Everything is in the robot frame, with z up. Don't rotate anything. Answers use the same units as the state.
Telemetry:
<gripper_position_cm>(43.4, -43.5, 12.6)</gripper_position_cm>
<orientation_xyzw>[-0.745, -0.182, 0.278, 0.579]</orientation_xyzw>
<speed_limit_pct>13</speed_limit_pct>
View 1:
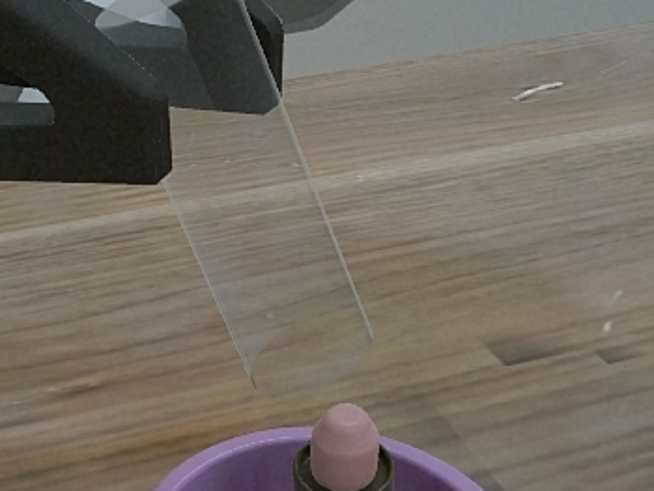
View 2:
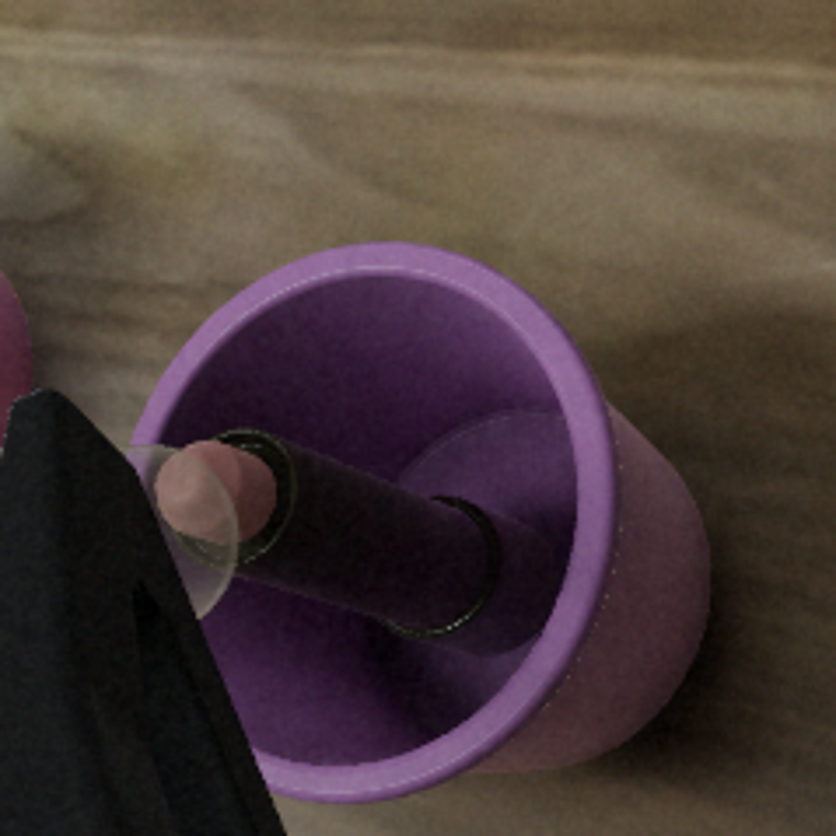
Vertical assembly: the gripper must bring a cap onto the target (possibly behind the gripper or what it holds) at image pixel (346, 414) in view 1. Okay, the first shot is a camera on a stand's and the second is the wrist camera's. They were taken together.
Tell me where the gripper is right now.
(43.4, -43.5, 12.6)
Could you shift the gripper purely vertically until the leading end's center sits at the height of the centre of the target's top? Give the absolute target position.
(43.4, -43.5, 11.9)
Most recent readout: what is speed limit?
13%
